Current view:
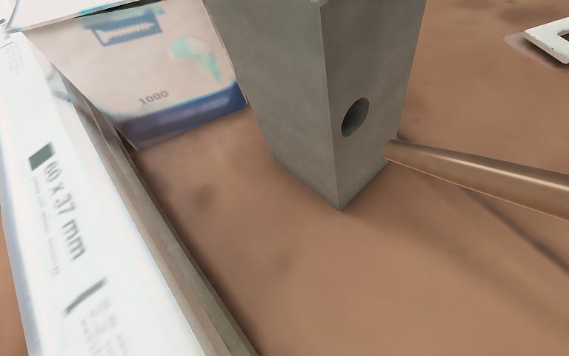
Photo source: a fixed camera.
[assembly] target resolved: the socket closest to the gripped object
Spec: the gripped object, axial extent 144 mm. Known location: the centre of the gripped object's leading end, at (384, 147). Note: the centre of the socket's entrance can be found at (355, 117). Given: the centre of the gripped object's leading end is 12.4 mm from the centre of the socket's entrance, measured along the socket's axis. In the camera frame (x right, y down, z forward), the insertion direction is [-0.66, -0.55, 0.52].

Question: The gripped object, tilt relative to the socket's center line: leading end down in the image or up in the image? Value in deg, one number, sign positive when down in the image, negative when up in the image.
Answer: 13.0
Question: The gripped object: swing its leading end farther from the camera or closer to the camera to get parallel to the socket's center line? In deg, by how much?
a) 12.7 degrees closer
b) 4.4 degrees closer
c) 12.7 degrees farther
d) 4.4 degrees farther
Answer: a
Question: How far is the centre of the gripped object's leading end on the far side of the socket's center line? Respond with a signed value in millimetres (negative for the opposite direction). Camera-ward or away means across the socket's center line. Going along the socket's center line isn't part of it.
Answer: 0.9
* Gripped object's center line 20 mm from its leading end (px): (462, 168)
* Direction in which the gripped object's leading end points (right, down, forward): [-0.60, -0.32, 0.73]
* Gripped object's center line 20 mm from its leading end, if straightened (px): (454, 187)
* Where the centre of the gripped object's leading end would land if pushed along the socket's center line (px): (350, 128)
